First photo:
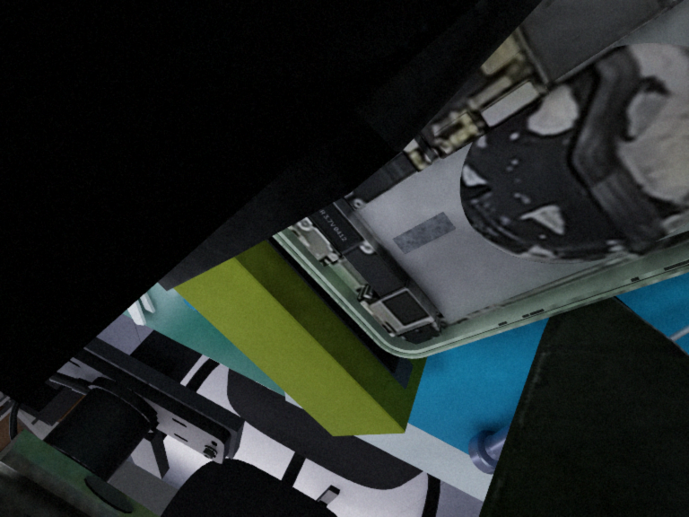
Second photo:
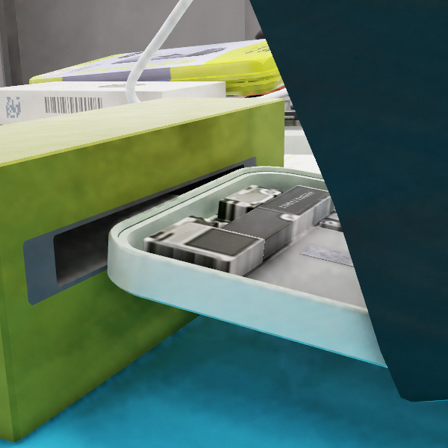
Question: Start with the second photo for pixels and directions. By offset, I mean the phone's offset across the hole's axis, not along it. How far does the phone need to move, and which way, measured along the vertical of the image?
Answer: 1 mm toward the bottom
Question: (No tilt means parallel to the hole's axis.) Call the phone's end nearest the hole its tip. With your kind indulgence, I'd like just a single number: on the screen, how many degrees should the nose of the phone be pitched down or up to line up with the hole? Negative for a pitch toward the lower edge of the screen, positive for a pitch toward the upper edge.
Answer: -7°
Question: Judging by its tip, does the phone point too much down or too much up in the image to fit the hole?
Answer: up
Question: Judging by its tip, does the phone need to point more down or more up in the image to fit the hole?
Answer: down
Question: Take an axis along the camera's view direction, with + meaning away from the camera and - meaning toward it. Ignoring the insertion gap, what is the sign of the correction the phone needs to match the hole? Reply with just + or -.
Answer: -
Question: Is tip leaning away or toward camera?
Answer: toward
